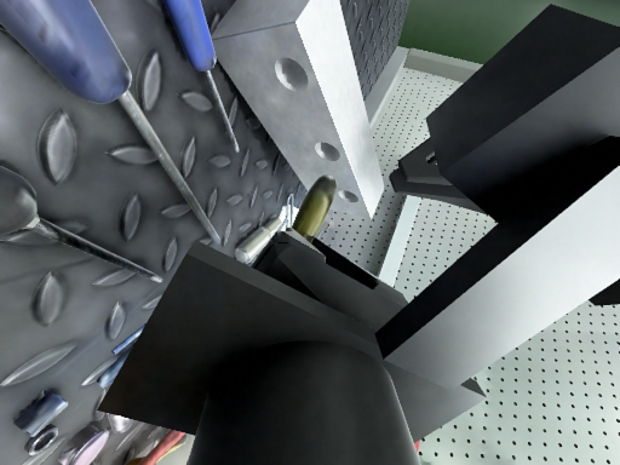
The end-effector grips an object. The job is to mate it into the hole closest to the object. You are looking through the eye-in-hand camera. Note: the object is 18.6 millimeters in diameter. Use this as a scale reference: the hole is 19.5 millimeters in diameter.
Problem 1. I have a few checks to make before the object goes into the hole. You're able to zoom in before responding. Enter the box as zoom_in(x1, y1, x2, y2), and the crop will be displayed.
zoom_in(260, 100, 420, 260)
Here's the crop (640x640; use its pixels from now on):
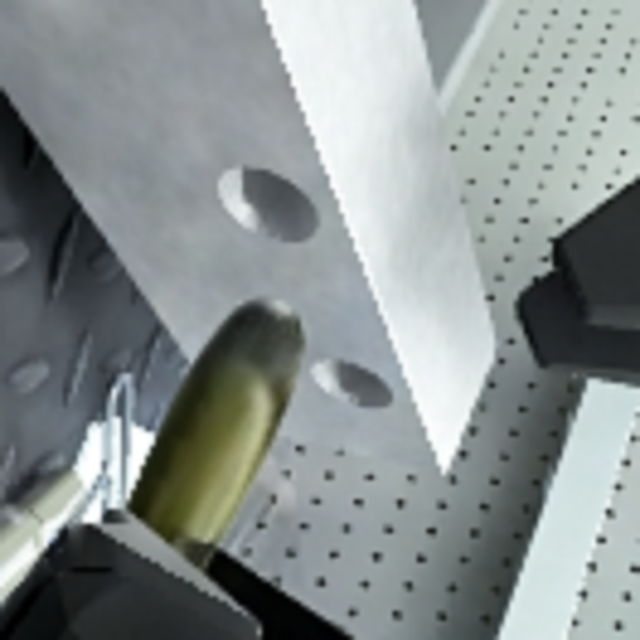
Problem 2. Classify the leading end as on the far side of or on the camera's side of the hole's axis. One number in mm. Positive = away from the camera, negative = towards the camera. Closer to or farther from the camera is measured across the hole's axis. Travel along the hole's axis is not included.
2.8
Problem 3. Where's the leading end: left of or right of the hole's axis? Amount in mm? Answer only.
9.6 mm right
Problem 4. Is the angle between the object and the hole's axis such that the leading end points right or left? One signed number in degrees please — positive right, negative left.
0
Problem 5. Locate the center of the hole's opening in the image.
[268, 206]
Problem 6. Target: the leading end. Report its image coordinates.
[274, 314]
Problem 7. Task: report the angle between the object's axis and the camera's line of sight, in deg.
61
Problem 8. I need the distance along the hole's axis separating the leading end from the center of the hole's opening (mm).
16.9
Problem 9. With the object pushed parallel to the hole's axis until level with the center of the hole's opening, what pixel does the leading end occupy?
[311, 238]
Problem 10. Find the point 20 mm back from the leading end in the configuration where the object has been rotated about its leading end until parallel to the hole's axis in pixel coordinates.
[228, 408]
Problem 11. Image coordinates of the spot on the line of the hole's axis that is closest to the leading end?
[229, 282]
